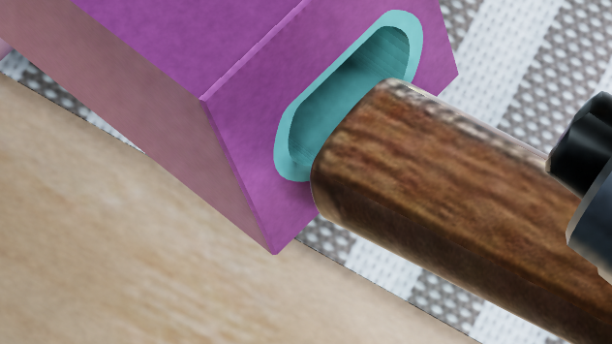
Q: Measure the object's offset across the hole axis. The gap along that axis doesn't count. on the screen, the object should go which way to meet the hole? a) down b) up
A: b

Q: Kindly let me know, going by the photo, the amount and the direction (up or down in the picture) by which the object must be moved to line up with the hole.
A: Up, 4.3 mm

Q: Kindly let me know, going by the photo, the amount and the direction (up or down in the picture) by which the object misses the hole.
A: Down, 4.3 mm

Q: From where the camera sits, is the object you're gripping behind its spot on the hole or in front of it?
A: Behind

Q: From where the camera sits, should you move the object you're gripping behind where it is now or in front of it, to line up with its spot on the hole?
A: In front

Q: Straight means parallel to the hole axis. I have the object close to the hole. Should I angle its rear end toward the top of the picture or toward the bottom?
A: Bottom

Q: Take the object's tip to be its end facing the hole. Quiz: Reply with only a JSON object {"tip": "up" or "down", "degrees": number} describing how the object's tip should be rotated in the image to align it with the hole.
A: {"tip": "up", "degrees": 8}

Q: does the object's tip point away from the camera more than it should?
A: yes

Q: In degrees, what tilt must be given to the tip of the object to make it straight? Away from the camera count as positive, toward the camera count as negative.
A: -5°
